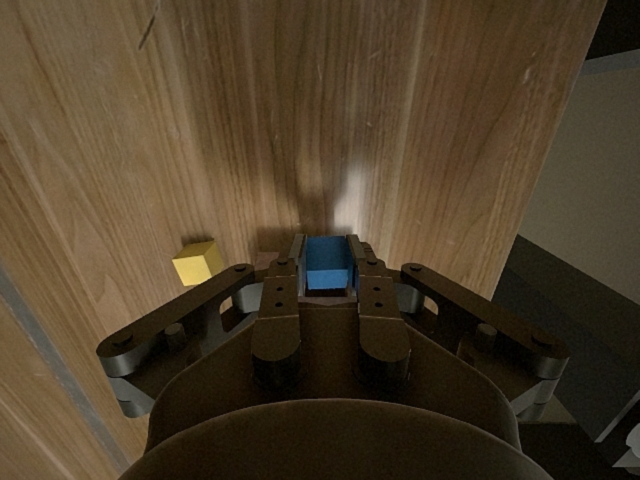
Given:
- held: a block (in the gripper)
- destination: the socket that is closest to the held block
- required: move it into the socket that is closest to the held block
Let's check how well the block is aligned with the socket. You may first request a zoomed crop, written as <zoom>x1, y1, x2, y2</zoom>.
<zoom>280, 230, 380, 330</zoom>
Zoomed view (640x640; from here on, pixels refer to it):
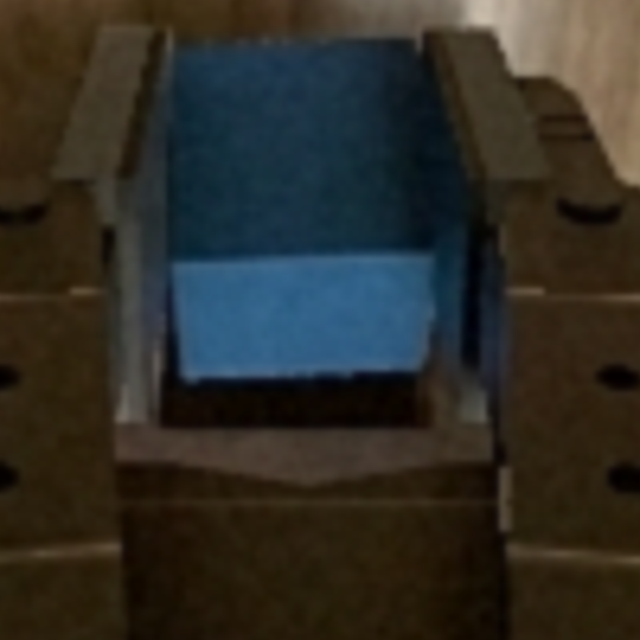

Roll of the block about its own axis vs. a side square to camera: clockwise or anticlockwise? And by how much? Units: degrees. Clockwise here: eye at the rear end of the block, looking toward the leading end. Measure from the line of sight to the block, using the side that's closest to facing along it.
Anticlockwise, 4°

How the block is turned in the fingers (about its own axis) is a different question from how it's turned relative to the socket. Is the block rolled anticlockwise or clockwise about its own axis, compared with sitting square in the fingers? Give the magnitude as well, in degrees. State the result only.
Anticlockwise, 3°

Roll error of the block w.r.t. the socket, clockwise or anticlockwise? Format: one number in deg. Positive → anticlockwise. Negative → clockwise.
2

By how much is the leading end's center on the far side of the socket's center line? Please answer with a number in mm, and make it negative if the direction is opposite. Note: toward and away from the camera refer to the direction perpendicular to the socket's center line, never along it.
3.1

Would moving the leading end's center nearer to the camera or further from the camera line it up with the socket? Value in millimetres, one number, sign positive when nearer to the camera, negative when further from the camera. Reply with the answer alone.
3.1

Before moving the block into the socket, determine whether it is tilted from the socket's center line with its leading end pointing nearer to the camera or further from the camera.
Further

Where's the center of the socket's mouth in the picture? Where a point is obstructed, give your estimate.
(289, 307)

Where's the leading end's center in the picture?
(296, 268)

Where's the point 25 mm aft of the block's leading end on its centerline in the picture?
(299, 144)

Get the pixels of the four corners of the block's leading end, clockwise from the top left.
(178, 173), (402, 164), (424, 371), (182, 381)

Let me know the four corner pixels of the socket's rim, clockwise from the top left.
(160, 197), (415, 197), (434, 429), (148, 429)

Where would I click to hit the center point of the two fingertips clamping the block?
(297, 146)

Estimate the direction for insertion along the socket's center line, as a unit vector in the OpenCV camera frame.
[0.00, 0.65, 0.76]

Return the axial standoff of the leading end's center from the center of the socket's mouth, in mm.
3.0 mm

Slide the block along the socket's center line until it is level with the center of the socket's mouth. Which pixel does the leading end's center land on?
(296, 283)

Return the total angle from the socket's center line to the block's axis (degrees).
5°
